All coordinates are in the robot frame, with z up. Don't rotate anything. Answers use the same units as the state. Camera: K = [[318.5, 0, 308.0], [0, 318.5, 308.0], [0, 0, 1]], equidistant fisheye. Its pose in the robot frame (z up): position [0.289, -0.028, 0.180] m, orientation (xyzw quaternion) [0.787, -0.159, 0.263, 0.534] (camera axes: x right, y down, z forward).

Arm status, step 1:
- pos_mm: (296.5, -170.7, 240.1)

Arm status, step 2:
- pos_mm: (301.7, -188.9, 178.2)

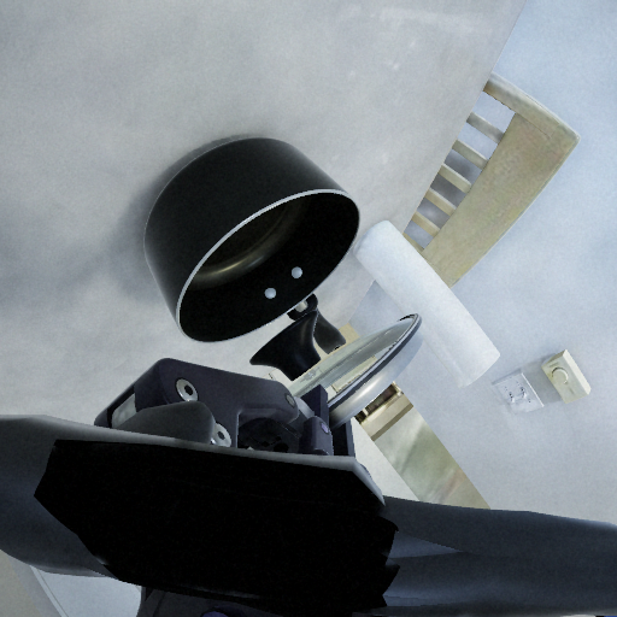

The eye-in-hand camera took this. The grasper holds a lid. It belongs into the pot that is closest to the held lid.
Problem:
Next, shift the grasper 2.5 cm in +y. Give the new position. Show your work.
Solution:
Now at (301.7, -188.9, 178.2)
Move by (0.0, 25.0, 0.0)
x: 301.7 + 0.0 = 301.7
y: -188.9 + 25.0 = -163.9
z: 178.2 + 0.0 = 178.2
So: (301.7, -163.9, 178.2)
